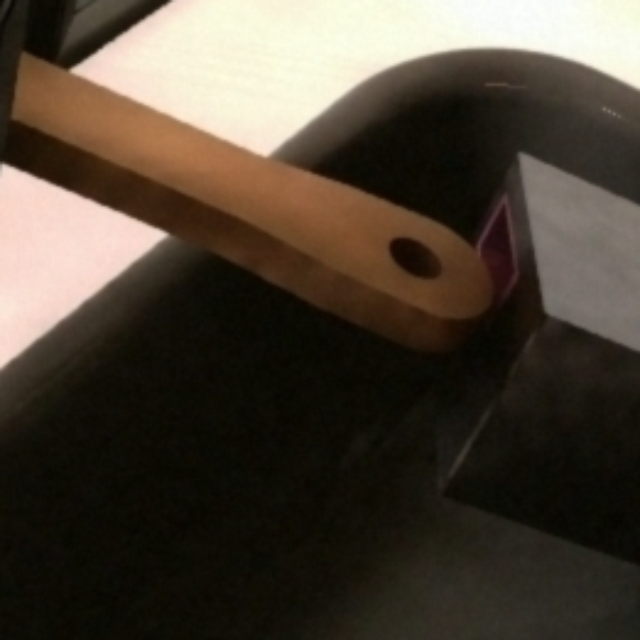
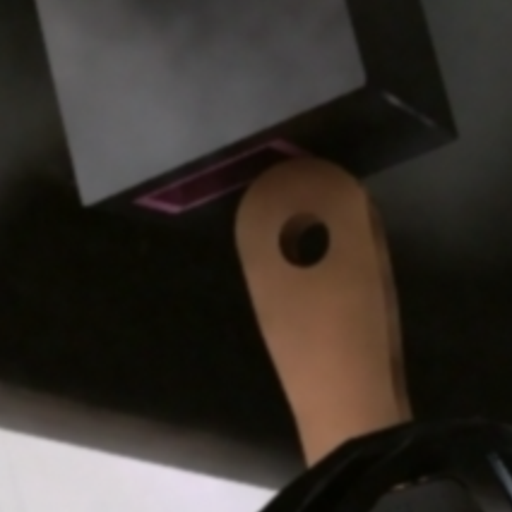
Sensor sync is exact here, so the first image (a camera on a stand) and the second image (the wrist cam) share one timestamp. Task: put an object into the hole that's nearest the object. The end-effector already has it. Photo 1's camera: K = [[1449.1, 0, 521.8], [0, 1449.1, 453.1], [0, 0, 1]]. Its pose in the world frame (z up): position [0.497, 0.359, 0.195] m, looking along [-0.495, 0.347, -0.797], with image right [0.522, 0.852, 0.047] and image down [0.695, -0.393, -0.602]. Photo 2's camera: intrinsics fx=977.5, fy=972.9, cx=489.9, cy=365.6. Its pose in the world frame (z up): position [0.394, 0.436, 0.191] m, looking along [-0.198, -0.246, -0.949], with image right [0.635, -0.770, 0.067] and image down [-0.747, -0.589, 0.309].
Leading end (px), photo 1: (483, 309)
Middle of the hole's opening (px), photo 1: (496, 259)
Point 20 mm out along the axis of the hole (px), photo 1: (382, 211)
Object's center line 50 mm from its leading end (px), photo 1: (175, 177)
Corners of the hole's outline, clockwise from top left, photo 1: (504, 201), (515, 273), (487, 320), (479, 247)
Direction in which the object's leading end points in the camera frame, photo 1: [0.88, 0.34, 0.34]
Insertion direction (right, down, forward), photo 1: [0.89, 0.33, 0.33]
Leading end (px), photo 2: (293, 166)
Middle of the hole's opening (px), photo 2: (223, 178)
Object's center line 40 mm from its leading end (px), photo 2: (352, 402)
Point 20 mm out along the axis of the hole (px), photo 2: (252, 294)
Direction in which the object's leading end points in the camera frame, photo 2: [-0.26, -0.96, 0.13]
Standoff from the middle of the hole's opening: 1 mm
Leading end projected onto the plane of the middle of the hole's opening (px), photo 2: (291, 159)
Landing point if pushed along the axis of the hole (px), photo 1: (490, 312)

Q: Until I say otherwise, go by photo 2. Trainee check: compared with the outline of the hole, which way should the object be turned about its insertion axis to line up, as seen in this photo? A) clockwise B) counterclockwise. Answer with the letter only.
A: B

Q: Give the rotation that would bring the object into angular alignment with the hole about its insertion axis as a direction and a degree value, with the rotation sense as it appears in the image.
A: anticlockwise 10 deg

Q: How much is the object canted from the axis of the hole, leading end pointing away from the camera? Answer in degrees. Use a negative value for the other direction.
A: 1

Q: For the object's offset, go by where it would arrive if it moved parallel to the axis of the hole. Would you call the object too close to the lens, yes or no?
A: Yes

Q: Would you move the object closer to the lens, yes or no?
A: No
